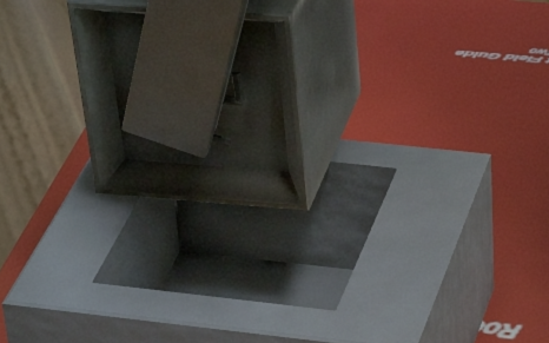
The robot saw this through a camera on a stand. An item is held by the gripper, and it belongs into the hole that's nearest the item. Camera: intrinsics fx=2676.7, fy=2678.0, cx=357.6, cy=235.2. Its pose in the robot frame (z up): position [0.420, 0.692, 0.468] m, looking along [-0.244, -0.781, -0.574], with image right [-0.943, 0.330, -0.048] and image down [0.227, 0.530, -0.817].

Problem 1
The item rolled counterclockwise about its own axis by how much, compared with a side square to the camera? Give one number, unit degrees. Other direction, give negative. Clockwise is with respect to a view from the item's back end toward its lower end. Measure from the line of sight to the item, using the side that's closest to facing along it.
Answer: -19
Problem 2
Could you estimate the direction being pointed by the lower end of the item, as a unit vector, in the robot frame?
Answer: [-0.02, 0.01, -1.00]
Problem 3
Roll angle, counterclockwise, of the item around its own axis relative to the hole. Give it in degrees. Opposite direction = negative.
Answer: 1
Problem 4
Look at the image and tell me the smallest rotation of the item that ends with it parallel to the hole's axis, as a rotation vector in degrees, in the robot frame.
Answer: [0, -1, 0]
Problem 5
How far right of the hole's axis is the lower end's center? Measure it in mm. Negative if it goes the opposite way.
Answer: -2
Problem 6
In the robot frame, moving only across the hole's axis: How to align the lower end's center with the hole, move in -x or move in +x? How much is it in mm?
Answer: +x, 6 mm
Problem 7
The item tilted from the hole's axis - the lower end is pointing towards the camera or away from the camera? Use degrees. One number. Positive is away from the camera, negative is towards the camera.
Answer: 0
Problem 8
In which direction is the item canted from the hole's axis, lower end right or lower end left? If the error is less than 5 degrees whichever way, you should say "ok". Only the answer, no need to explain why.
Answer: ok
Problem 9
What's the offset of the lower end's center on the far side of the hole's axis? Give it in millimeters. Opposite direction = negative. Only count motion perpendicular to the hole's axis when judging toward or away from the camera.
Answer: 35
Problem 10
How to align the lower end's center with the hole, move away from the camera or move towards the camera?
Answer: towards
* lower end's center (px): [231, 141]
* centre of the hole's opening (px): [248, 224]
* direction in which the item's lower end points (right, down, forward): [0.07, 0.82, 0.58]
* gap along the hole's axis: 2 mm
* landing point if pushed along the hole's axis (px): [231, 146]
